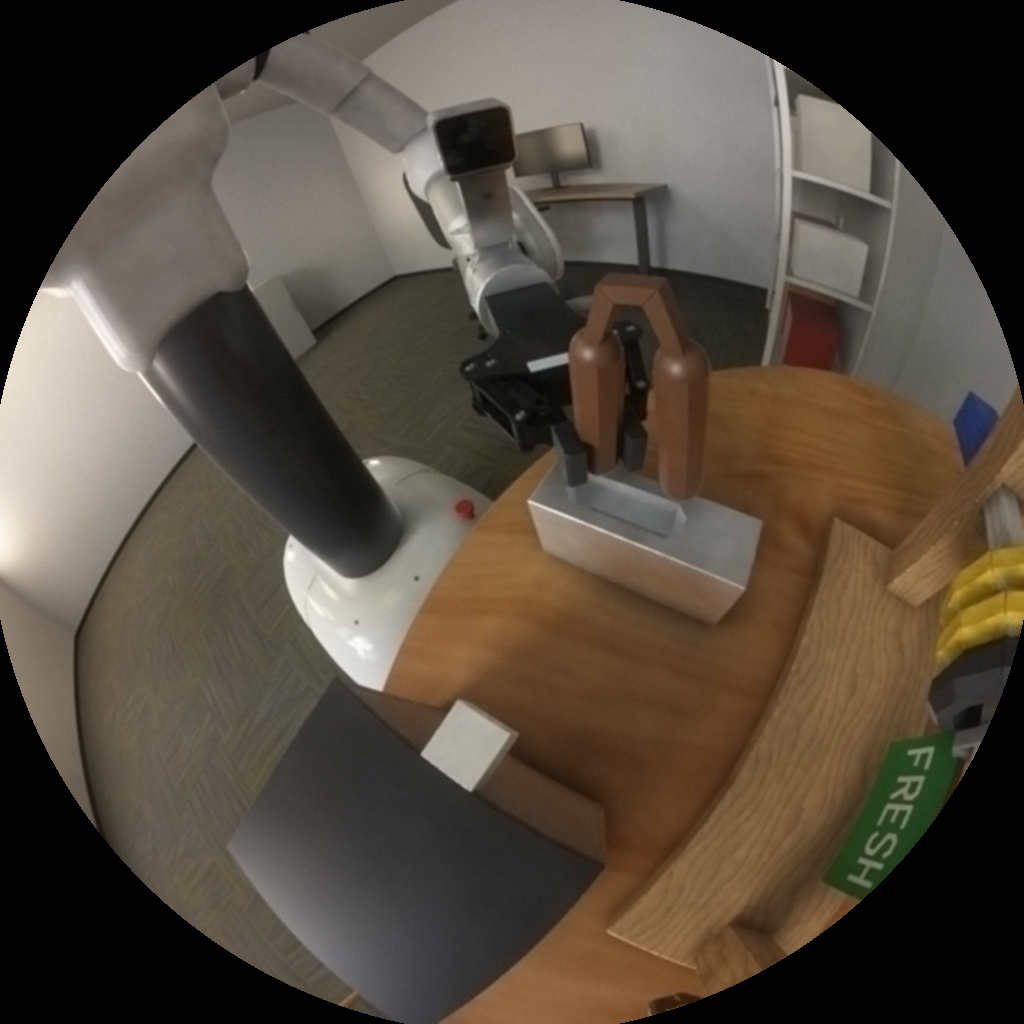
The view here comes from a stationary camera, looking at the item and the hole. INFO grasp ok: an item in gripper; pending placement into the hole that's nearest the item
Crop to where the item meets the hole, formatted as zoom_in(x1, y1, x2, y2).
zoom_in(430, 170, 800, 540)
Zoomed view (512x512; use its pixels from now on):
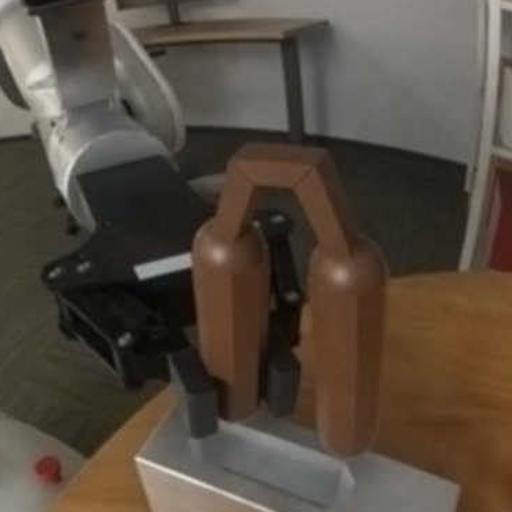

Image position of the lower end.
(289, 429)

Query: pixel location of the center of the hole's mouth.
(269, 460)

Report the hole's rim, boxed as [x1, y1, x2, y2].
[190, 419, 352, 507]

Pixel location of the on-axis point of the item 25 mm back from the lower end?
(290, 368)

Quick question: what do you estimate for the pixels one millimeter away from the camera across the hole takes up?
2.8

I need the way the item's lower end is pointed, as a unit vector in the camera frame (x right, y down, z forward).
[0.26, 0.55, 0.79]

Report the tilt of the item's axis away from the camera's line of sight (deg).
38

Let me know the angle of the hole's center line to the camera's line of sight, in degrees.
36

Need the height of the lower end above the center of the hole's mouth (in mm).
7

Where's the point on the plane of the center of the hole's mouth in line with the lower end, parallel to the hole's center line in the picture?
(288, 444)

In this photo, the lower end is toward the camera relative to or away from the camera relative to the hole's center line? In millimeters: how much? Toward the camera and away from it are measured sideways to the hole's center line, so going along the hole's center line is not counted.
6 mm away

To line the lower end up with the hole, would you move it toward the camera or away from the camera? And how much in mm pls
6 mm toward

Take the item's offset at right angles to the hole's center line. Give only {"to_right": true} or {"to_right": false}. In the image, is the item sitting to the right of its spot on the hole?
{"to_right": true}

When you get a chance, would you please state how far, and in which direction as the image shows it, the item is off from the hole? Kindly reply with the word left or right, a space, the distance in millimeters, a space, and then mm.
right 5 mm

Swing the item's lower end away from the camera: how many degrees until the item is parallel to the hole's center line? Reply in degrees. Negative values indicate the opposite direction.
-1

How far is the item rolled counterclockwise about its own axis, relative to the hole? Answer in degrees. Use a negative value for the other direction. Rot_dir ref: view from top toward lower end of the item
2

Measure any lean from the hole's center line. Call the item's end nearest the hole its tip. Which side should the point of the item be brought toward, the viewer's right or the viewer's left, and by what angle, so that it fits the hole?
The viewer's left, 2°
